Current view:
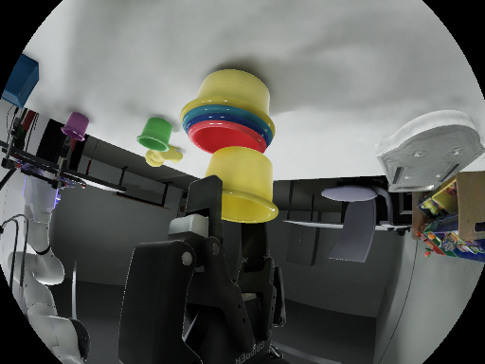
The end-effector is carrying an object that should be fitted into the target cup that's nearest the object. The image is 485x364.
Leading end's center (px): (241, 164)
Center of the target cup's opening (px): (226, 145)
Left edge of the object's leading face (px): (212, 158)
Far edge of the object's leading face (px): (237, 178)
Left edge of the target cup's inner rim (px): (194, 139)
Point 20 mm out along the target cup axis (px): (221, 166)
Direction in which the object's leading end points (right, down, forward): [0.15, -0.87, 0.46]
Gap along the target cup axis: 15.2 mm
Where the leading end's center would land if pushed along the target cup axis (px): (244, 148)
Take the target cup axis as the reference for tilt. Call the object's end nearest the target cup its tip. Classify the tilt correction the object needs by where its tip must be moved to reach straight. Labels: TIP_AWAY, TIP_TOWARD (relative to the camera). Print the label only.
TIP_TOWARD
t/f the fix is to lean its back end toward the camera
false
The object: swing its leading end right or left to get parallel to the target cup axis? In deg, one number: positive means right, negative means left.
-1
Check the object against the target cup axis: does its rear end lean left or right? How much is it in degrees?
1 degree left
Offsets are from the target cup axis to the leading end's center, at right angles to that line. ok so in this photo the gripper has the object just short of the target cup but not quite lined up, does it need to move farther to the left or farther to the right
farther to the left
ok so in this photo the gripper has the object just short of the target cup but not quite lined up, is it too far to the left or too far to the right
too far to the right
